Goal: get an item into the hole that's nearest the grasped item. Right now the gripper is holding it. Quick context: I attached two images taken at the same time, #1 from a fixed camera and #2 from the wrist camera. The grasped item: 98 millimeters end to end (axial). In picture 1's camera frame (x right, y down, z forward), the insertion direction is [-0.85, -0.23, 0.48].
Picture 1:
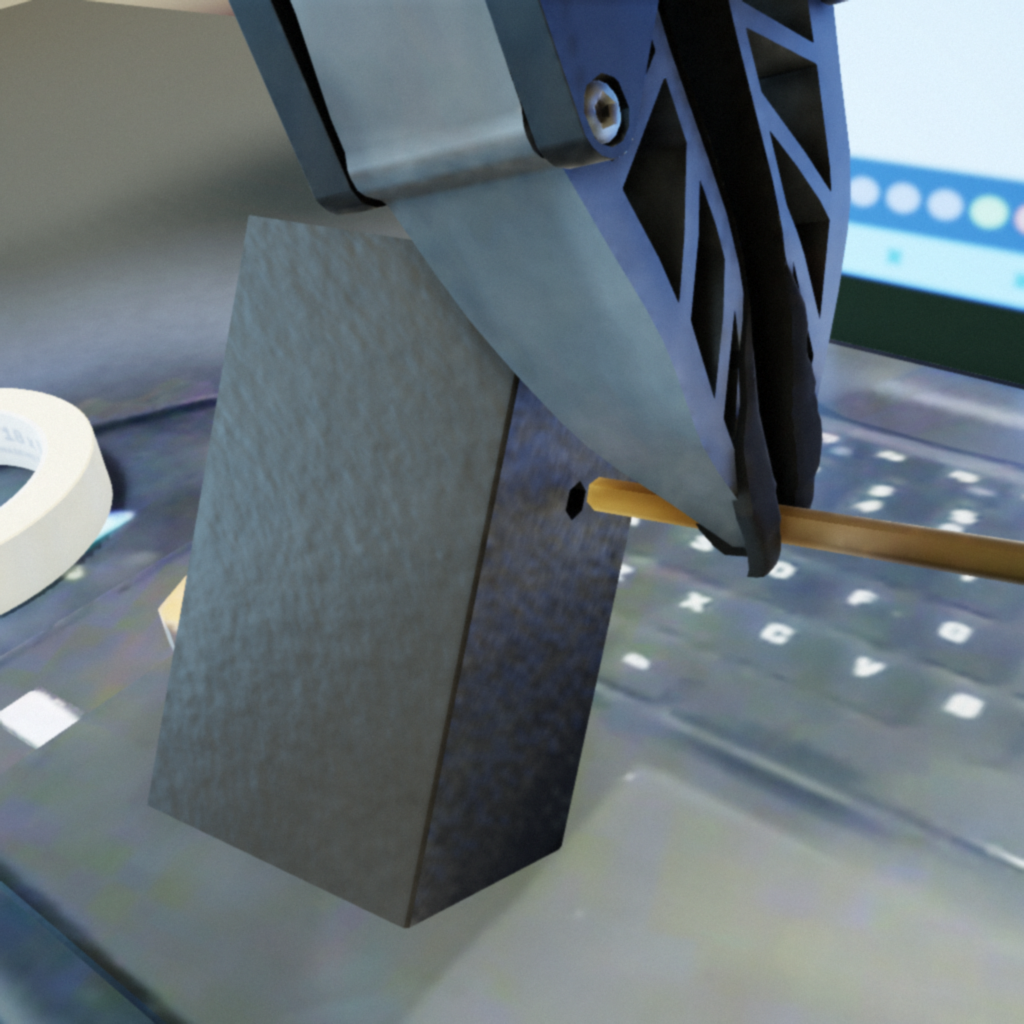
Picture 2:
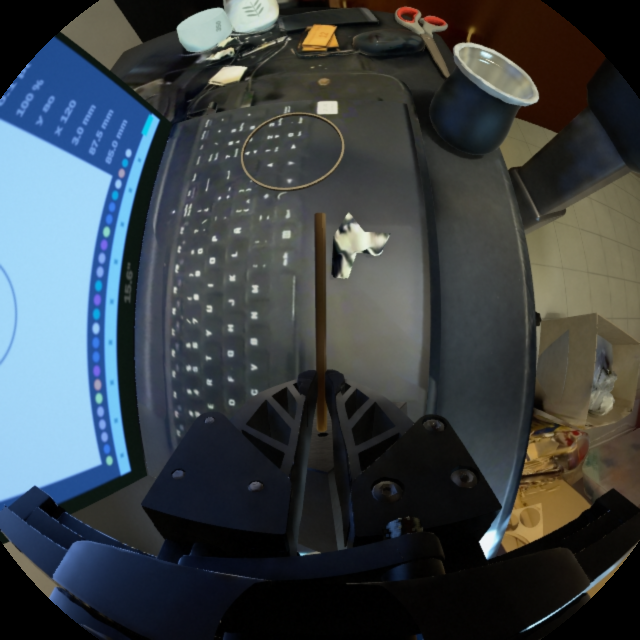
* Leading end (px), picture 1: [596, 493]
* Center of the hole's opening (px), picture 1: [575, 500]
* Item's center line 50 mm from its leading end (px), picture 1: [942, 550]
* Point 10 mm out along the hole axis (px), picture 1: [638, 516]
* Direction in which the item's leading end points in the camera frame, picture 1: [-0.76, -0.14, 0.64]
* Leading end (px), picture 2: [321, 429]
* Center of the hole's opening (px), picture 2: [323, 434]
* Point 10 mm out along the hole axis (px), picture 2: [320, 415]
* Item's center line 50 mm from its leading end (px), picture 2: [320, 326]
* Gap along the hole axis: 3.5 mm
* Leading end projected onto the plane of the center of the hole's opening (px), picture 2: [322, 436]
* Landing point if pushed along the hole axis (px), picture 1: [575, 488]
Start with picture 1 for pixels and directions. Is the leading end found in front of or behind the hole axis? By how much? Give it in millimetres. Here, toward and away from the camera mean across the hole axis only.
In front, 1.2 mm
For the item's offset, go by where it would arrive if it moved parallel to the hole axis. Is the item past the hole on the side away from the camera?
No
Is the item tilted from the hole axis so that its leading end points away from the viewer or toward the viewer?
Away
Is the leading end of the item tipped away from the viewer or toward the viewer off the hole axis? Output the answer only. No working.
Away
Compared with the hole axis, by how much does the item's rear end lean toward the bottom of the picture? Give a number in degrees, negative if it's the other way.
-3.8
